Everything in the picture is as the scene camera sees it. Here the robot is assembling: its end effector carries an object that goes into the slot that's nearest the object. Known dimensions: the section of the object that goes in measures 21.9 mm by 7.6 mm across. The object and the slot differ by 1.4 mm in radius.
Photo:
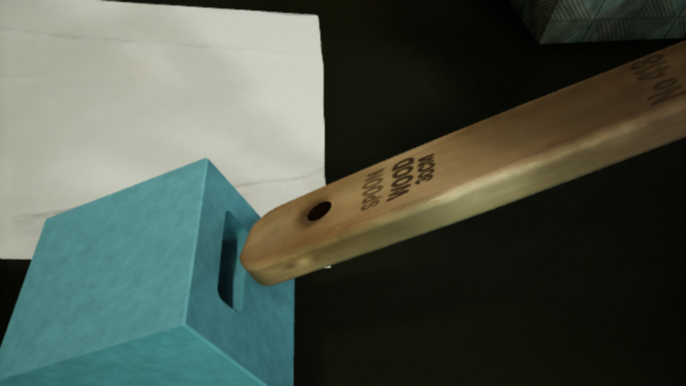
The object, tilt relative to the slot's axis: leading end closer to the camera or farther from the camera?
farther

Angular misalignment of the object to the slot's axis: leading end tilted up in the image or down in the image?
down

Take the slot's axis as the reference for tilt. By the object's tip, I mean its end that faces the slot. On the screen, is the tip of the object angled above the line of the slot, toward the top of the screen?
No

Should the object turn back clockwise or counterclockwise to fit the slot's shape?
counterclockwise

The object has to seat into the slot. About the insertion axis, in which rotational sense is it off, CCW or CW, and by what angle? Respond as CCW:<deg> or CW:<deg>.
CW:15
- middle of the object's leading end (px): [250, 254]
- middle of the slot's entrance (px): [233, 260]
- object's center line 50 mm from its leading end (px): [448, 176]
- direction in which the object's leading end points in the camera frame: [-0.85, 0.35, 0.40]
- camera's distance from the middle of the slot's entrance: 14.6 cm
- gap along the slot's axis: 4.2 mm
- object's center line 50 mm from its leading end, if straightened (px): [458, 187]
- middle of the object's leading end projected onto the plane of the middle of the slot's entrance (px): [234, 259]
